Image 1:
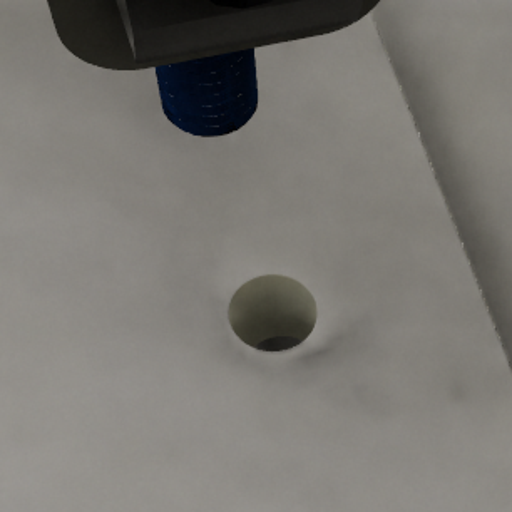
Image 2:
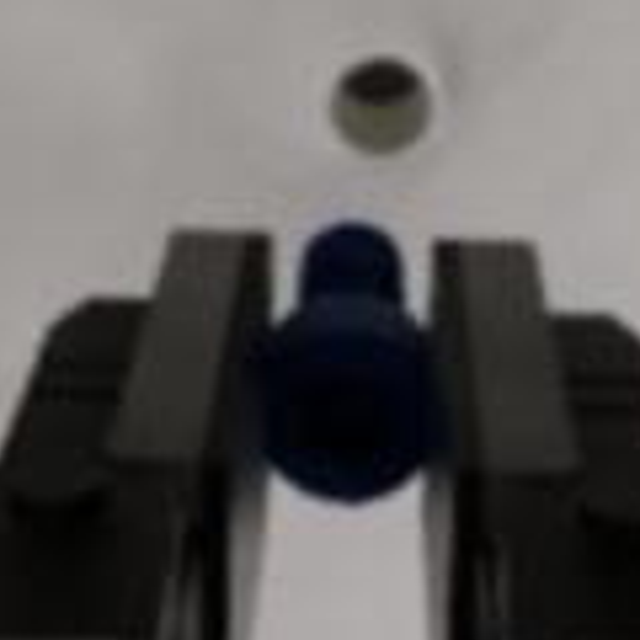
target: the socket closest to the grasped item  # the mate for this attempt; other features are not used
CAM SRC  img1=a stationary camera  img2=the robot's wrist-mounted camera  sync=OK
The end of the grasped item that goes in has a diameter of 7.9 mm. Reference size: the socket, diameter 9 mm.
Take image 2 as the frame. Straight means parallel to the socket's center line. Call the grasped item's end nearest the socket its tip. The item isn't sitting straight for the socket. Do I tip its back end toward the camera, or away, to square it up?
Away

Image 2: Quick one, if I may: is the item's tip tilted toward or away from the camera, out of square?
Away

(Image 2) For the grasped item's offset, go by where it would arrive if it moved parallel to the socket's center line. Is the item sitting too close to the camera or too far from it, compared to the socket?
Too far

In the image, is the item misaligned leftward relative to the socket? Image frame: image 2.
Yes

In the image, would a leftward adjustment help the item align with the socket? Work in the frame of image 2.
No

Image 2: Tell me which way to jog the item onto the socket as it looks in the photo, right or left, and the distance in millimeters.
Right, 3 millimeters
